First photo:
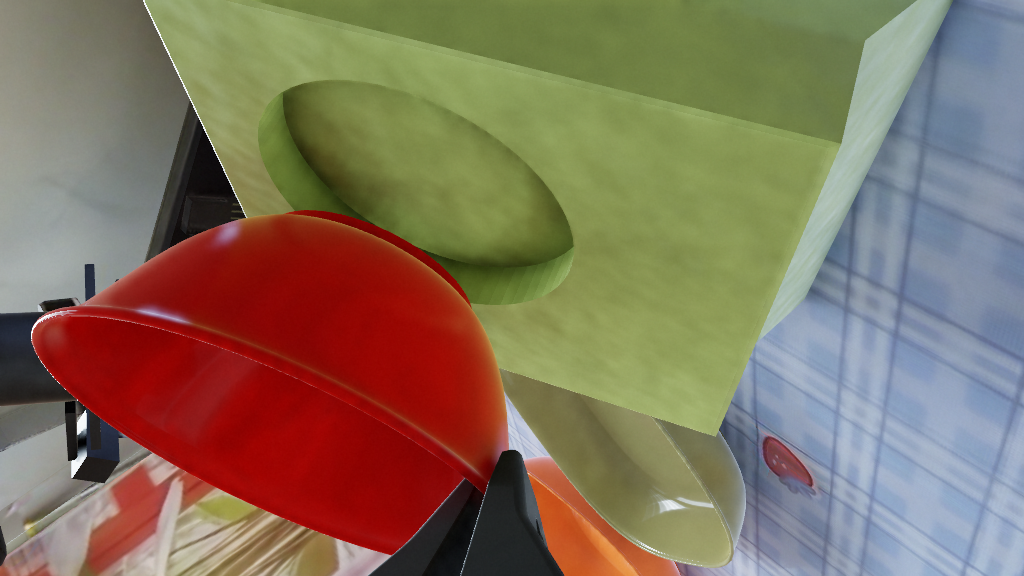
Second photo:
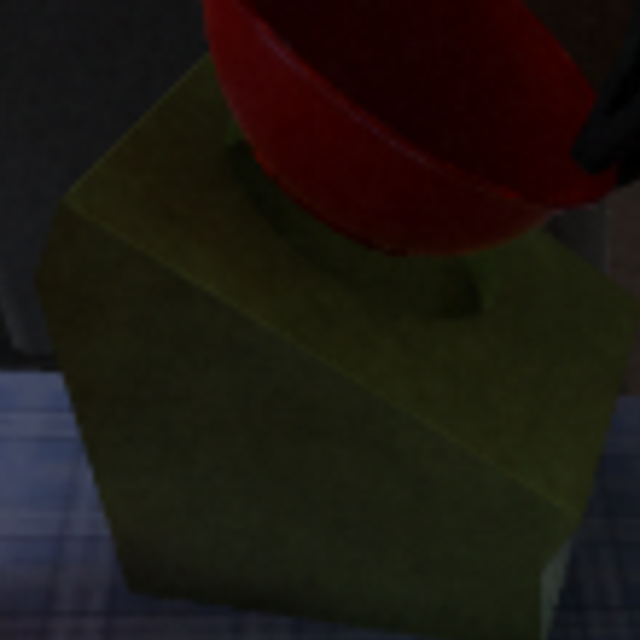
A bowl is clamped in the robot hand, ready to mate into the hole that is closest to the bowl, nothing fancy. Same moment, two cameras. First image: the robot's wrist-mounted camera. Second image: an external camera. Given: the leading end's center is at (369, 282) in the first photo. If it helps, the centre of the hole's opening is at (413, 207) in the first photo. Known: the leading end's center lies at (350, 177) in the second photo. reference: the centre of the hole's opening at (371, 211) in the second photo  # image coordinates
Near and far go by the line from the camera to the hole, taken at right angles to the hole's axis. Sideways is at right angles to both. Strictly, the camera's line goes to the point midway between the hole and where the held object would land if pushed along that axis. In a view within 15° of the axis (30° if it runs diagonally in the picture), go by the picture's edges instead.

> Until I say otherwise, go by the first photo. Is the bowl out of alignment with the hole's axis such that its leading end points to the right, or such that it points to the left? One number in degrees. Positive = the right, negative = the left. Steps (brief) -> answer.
Leading end at (369, 282)
30 mm back along its center line: (314, 388)
If it were straight, that would be at (313, 388)
The difference has a component of 1.1 px to the right
At about 4.45 px/mm, that's 1.1 / 4.45 = 0.2 mm
Its rear end leans asin(0.2 / 30) = 0° that way
Answer: 0
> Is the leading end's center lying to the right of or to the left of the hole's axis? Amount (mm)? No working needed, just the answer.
left, 1.0 mm
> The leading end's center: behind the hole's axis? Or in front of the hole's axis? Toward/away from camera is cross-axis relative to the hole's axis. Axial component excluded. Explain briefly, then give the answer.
The first photo: leading end at (369, 282), hole at (413, 207)
The second photo: leading end at (350, 177), hole at (371, 211)
Let g be the gap along the axis, d the offset away from the first photo's camera, and s the offset to the right in the first photo
s ≈ -1.0 mm
In the first photo it looks 21.2 mm out along the axis: 0.86 g + 0.51 d = 21.2
In the second photo it looks 4.5 mm out along the axis: 0.85 g - 0.47 d - 0.22 s = 4.5
Solving: g = 14.5 mm, d = 17.1 mm
Answer: behind
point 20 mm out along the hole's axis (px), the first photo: (377, 275)
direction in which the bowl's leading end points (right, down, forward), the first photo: [0.33, -0.81, 0.49]
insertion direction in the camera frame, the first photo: [0.34, -0.81, 0.48]
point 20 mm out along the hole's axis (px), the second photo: (399, 157)
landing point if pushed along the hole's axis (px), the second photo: (330, 218)
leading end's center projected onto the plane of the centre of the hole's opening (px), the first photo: (393, 236)
